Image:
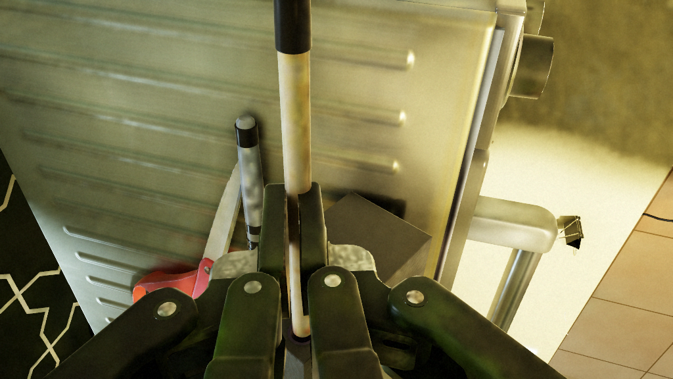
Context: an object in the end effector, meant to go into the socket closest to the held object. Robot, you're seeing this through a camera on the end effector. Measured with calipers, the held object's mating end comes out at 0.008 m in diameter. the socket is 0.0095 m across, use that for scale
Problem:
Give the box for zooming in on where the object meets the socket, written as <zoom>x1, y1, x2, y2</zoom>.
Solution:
<zoom>250, 270, 350, 370</zoom>
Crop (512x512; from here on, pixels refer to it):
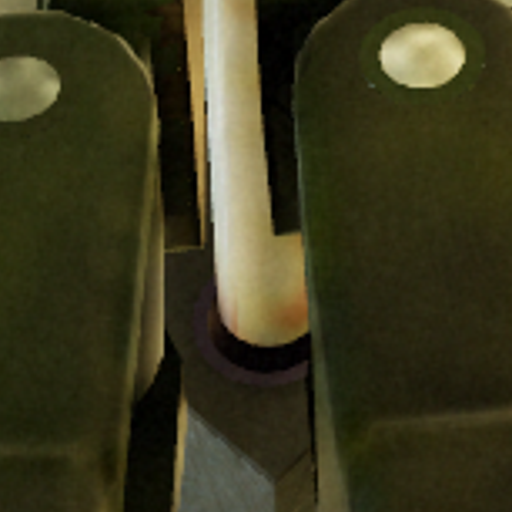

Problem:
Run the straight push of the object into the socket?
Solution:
Yes. It's lined up and straight, so push it straight in.
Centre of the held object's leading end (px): (270, 304)
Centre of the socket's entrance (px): (268, 318)
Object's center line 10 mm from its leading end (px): (267, 221)
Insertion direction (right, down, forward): [-0.04, 0.77, 0.63]
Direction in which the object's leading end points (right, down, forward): [-0.02, 0.79, 0.61]
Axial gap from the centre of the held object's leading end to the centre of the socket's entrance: 2.4 mm
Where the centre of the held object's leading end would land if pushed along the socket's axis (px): (270, 322)
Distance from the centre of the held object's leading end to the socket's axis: 0.4 mm
